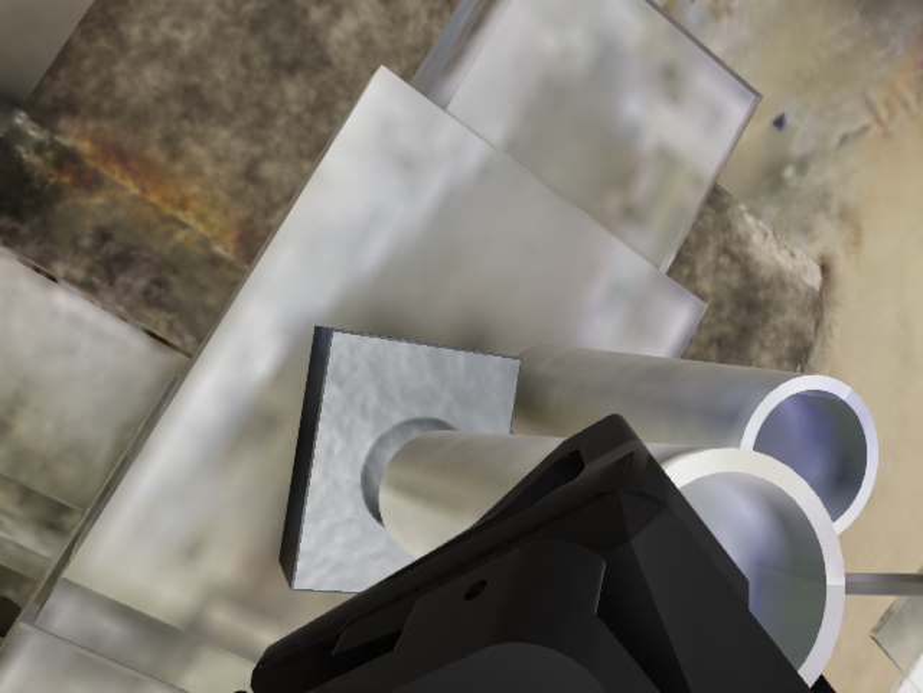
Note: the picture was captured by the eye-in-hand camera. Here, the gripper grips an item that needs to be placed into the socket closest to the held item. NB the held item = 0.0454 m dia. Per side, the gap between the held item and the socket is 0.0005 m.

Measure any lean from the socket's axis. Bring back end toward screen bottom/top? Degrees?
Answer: Toward screen bottom, 7°
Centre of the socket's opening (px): (420, 477)
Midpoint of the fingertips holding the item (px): (661, 518)
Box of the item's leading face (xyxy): [378, 430, 503, 561]
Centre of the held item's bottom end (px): (442, 495)
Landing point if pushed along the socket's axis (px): (419, 478)
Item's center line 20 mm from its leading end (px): (459, 501)
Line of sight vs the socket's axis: 20 degrees
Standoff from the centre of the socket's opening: 29.3 mm
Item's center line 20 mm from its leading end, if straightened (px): (460, 509)
